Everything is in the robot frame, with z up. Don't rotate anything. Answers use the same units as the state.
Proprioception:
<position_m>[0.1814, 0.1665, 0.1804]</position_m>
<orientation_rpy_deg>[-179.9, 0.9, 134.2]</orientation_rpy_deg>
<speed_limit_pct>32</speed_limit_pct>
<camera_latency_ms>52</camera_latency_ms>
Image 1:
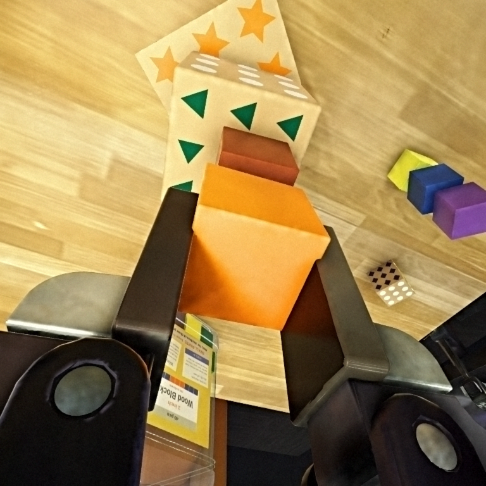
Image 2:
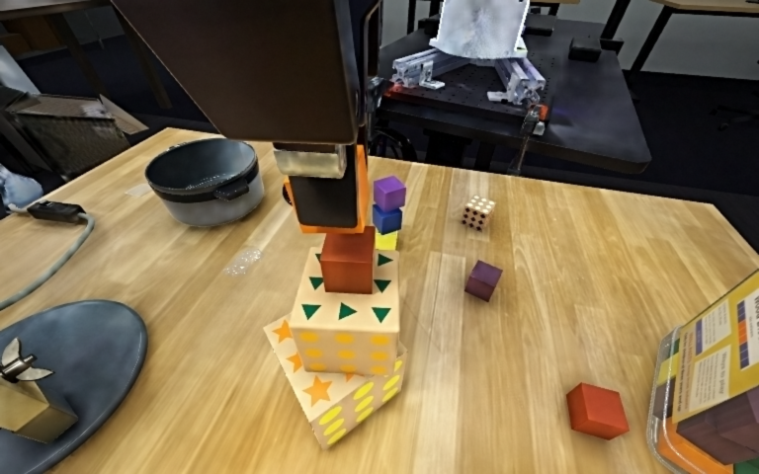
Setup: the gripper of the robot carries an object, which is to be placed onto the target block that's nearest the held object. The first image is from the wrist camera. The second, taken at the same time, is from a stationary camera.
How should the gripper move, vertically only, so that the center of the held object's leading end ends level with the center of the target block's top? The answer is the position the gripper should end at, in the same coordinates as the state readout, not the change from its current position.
[0.1814, 0.1665, 0.1590]

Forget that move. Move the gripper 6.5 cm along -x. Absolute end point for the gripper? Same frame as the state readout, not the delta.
[0.1164, 0.1665, 0.1804]
